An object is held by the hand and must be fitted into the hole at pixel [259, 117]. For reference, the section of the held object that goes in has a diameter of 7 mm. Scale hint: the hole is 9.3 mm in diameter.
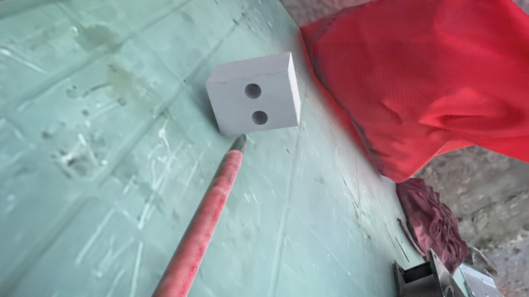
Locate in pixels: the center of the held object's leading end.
[243, 136]
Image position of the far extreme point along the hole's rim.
[257, 124]
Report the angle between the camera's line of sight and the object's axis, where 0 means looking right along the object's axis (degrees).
28 deg
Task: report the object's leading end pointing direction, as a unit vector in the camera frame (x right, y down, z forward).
[0.15, -0.45, 0.88]
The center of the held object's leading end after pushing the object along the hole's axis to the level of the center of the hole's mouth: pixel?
[251, 105]
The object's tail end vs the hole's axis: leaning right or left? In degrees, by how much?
left, 4 deg
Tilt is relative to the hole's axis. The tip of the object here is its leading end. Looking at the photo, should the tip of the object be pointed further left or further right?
It should be pointed further left.
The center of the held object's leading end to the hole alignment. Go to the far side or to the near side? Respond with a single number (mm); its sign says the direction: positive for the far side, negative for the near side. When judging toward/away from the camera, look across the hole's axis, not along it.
6.2
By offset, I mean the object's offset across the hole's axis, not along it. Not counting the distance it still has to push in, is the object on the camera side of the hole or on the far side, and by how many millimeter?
On the camera side, 6.2 mm.
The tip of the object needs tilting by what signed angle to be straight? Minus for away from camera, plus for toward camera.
+6°
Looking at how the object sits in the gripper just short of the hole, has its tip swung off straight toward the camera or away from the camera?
Its tip has swung 6° away from the camera.
